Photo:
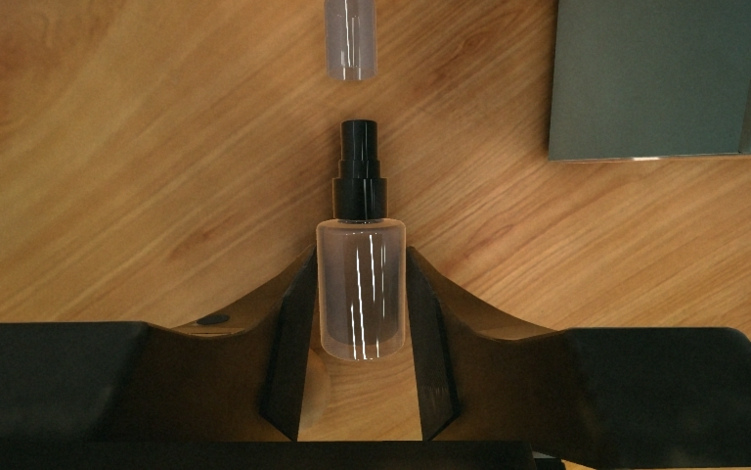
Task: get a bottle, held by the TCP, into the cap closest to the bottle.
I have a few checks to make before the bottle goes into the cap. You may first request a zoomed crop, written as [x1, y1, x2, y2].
[250, 0, 510, 260]
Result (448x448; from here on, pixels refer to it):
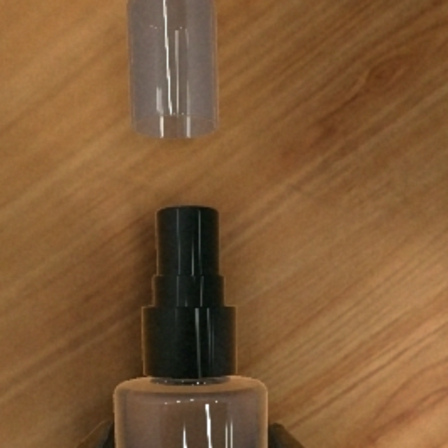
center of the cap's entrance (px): [174, 127]
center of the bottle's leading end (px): [187, 210]
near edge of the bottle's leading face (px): [187, 204]
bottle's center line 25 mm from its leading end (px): [189, 320]
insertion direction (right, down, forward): [-0.02, -0.98, -0.19]
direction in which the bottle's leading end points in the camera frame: [-0.01, -0.99, -0.17]
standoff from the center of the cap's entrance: 17 mm
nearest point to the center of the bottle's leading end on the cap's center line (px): [177, 208]
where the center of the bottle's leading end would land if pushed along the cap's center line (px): [185, 130]
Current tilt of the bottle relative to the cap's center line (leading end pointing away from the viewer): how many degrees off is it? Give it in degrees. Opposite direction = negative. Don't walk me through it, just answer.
1
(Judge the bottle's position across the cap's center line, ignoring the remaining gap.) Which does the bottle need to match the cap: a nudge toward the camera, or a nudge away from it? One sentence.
It needs a nudge toward the camera.
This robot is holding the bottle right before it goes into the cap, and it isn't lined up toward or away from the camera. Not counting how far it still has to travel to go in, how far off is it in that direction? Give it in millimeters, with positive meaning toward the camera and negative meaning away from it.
-3 mm
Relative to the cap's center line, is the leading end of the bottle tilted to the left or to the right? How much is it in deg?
1 degree right
